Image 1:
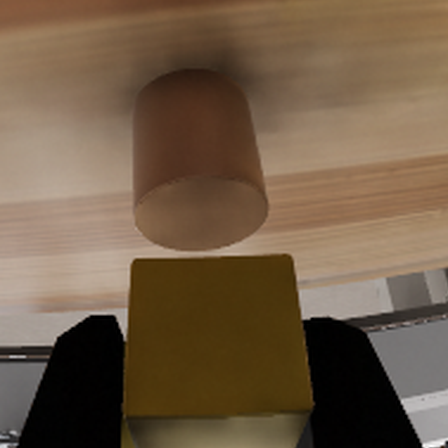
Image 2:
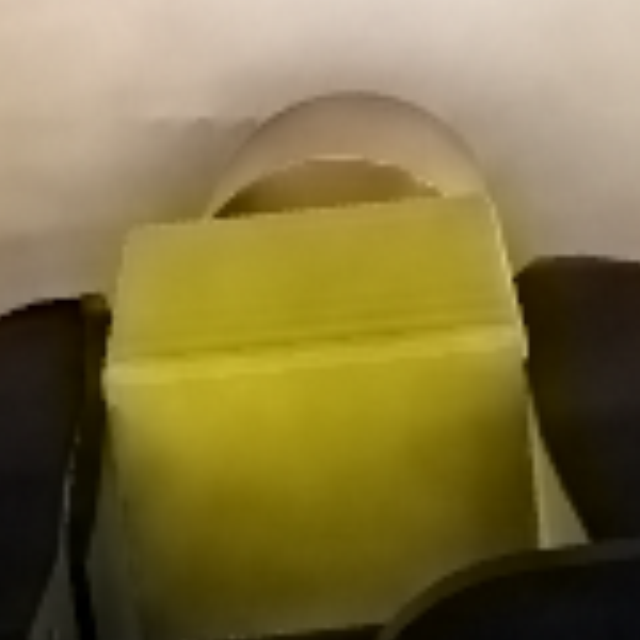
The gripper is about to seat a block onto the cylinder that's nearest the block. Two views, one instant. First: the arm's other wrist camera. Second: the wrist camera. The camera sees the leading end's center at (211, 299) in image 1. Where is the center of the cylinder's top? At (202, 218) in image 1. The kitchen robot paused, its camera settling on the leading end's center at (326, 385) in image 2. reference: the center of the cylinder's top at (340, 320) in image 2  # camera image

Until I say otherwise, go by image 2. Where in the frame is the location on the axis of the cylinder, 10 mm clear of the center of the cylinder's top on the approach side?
(334, 355)
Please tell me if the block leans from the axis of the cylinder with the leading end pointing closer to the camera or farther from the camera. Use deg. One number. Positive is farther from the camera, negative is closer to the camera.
-5
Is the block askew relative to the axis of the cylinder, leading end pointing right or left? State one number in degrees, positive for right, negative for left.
-5
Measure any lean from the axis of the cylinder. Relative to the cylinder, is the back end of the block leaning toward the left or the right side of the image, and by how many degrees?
Toward the right side, 5 degrees
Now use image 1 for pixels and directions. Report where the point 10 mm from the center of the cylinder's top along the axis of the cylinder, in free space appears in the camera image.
(206, 260)
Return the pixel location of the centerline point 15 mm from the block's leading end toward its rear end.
(214, 371)
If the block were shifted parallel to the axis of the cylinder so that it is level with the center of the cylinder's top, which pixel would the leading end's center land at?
(203, 218)
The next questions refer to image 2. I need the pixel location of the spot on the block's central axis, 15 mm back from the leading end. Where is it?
(330, 466)
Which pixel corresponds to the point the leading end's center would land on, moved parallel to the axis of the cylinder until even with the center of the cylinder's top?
(338, 320)
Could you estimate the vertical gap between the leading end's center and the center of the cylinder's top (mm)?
18.3
